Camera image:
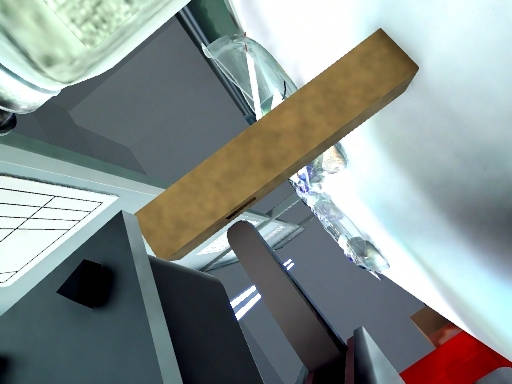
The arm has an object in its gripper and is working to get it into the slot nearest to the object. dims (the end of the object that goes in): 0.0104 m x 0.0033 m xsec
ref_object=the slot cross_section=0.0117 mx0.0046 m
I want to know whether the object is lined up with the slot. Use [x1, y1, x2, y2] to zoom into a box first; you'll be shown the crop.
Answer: [190, 190, 330, 330]
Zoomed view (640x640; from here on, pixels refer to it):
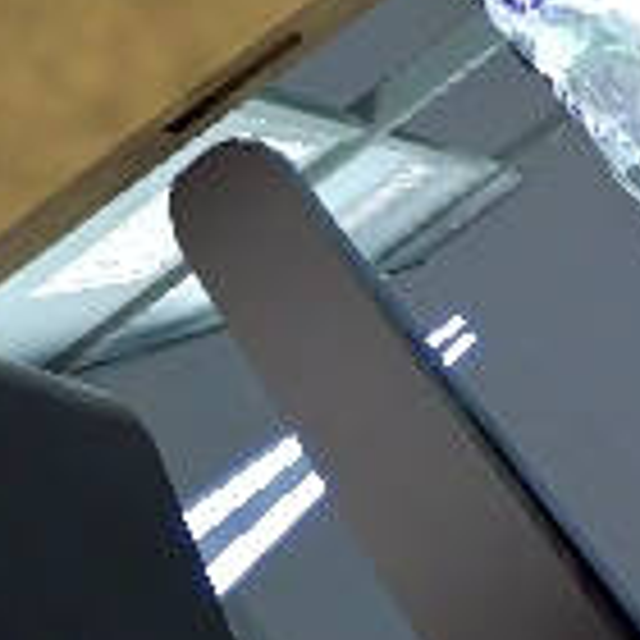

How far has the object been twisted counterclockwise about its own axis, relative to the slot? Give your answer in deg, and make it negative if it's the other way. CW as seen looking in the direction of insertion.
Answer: 20

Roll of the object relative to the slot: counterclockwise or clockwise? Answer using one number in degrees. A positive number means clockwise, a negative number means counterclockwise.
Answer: -20

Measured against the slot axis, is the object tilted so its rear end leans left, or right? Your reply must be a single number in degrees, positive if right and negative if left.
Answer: 0

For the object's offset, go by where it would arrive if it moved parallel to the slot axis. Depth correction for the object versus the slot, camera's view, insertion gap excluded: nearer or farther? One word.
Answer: nearer

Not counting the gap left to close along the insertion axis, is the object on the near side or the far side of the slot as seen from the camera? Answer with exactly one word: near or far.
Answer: far

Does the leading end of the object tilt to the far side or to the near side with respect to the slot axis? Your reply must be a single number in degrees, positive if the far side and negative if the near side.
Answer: 1

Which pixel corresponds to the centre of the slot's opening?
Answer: (234, 84)

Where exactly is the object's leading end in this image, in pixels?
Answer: (202, 157)

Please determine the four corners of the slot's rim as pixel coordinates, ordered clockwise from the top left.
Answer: (161, 130), (295, 30), (305, 39), (176, 135)

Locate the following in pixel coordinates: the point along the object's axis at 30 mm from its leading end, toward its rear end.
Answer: (453, 516)

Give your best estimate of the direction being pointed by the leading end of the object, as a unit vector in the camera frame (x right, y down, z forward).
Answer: [-0.58, -0.78, 0.23]

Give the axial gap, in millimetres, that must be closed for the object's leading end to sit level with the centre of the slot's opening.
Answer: 2.5 mm

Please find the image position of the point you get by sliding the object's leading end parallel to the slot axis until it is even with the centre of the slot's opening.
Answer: (183, 129)

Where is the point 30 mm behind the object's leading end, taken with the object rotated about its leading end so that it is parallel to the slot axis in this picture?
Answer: (454, 515)

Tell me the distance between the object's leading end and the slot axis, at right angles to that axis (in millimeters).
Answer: 5.6 mm
